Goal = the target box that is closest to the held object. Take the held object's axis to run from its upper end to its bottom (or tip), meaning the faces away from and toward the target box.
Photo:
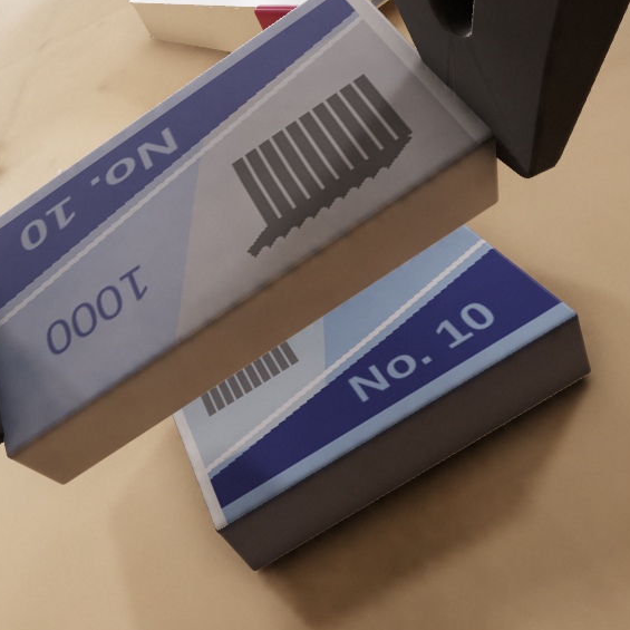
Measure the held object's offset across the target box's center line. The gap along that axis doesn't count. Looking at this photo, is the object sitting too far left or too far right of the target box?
It's sitting too far left.
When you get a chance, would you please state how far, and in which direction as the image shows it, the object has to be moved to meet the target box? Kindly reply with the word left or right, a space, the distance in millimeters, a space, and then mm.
right 5.9 mm
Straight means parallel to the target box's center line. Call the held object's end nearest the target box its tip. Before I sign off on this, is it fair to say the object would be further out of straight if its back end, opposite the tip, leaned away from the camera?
No
